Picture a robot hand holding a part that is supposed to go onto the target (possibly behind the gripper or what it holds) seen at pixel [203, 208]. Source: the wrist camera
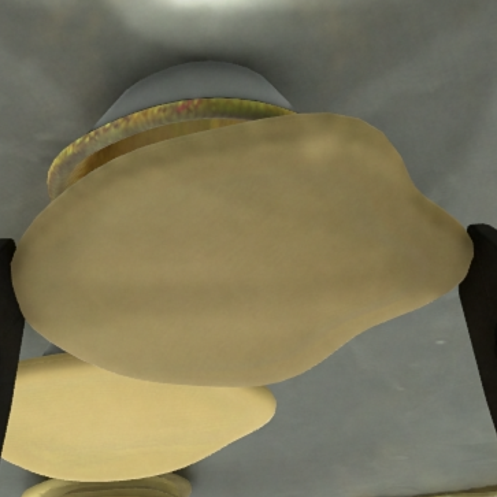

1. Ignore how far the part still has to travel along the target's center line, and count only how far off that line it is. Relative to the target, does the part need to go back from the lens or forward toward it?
Back from the lens, 5.0 mm.
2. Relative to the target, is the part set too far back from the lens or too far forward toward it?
Too far forward toward the lens, 5.0 mm.
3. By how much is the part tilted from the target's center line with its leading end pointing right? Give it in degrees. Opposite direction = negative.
1
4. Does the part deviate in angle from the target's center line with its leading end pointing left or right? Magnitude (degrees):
1 degree right
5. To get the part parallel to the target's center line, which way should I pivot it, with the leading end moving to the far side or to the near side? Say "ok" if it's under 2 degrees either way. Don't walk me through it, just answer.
ok
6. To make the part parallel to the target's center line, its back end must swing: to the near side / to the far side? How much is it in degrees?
1 degree to the far side
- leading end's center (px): (247, 245)
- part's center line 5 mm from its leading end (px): (249, 273)
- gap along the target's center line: 10.5 mm
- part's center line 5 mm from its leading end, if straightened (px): (249, 273)
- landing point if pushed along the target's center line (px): (242, 190)
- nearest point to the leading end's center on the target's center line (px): (205, 262)
